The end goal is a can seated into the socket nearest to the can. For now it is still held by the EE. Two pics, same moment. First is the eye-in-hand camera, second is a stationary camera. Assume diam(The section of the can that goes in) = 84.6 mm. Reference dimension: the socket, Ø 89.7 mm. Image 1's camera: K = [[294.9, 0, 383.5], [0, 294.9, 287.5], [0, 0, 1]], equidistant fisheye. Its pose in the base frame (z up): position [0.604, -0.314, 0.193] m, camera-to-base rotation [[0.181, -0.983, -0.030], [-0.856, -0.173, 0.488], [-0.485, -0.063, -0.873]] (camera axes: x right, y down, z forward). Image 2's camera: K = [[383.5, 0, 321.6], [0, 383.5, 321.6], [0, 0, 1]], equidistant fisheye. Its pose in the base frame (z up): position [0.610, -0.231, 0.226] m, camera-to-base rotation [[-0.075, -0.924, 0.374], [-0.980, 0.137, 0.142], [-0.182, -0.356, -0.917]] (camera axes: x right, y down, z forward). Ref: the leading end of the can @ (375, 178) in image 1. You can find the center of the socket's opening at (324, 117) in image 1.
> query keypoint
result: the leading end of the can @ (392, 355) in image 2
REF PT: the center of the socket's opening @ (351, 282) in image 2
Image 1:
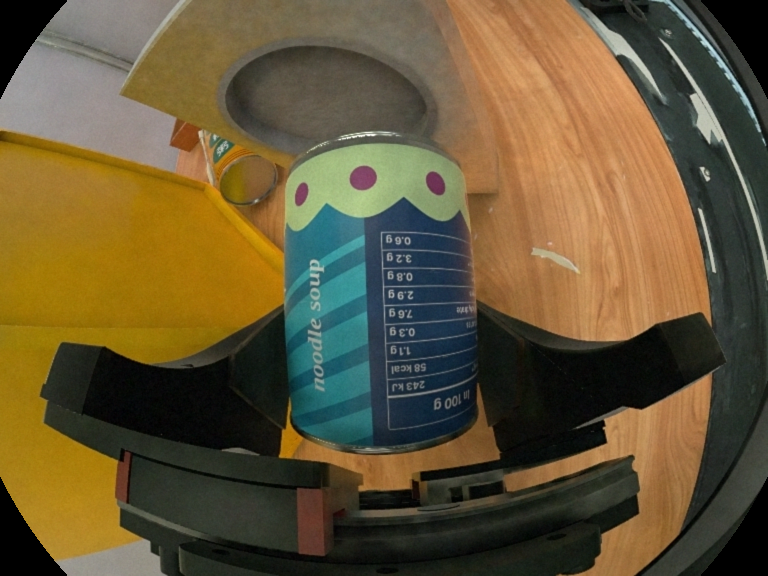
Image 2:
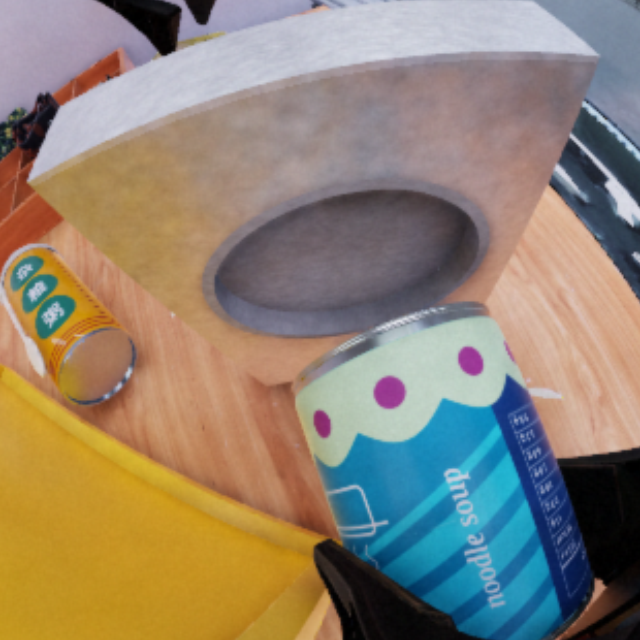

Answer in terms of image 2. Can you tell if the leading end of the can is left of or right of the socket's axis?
Right
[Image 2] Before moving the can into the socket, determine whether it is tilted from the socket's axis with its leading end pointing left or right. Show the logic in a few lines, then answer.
Leading end at (392, 355)
50 mm back along its center line: (437, 475)
If it were straight, that would be at (420, 480)
The difference has a component of 18.5 px right
At about 2.68 px/mm, that's 18.5 / 2.68 = 6.9 mm
Its back end leans asin(6.9 / 50) = 8° that way, so its leading end points left
So: Left
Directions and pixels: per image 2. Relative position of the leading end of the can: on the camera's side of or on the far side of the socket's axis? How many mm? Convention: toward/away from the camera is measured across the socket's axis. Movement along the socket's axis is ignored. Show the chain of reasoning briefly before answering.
Image 2: leading end at (392, 355), socket at (351, 282)
Image 1: leading end at (375, 178), socket at (324, 117)
Let g be the gap along the axis, d the offset away from image 2's camera, and s the offset to the right in image 2
s ≈ 8.0 mm
In image 2 it looks 31.8 mm out along the axis: 0.89 g + 0.46 d - 0.02 s = 31.8
In image 1 it looks 29.8 mm across the axis (right is positive): 0.74 d + 0.68 s = 29.8
Solving: g = 18.9 mm, d = 32.9 mm
So: Far side, 32.9 mm
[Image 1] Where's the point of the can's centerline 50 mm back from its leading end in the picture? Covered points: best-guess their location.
(378, 280)
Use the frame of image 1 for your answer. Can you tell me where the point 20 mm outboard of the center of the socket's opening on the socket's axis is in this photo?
(316, 156)
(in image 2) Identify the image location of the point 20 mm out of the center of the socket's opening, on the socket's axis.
(364, 337)
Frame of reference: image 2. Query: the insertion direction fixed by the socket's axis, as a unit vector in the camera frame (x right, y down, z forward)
[-0.17, -0.91, 0.39]
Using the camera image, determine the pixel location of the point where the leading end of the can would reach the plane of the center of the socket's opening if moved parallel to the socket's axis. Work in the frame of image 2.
(381, 313)
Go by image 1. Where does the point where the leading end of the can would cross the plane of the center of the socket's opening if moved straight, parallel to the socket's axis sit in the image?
(378, 145)
